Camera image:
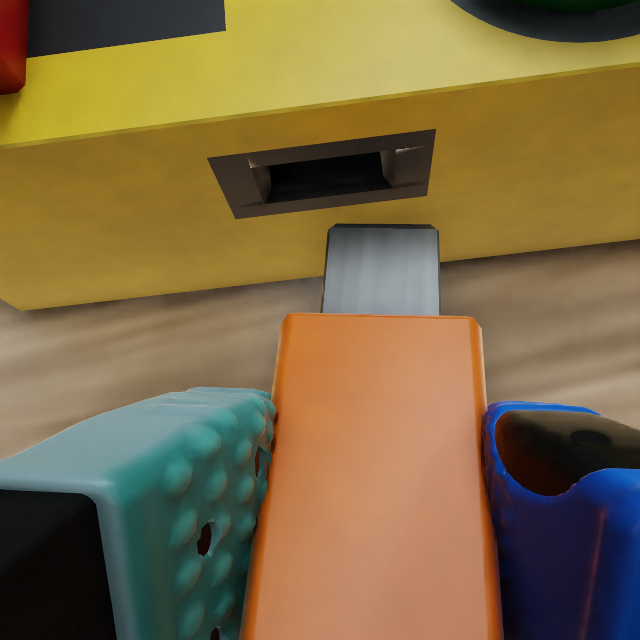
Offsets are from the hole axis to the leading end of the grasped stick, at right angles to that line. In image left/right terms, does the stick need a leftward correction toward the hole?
Yes

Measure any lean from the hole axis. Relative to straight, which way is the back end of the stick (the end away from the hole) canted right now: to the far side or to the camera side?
Camera side

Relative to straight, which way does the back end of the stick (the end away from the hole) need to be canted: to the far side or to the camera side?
Far side

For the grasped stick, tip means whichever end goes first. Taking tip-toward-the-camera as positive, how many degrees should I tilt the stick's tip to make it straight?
19 degrees

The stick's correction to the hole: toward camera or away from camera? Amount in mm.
Toward camera, 4 mm.

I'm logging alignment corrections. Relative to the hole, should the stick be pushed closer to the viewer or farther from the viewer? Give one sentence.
It should be pushed closer to the viewer.

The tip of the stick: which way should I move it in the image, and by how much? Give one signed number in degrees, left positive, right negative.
8°
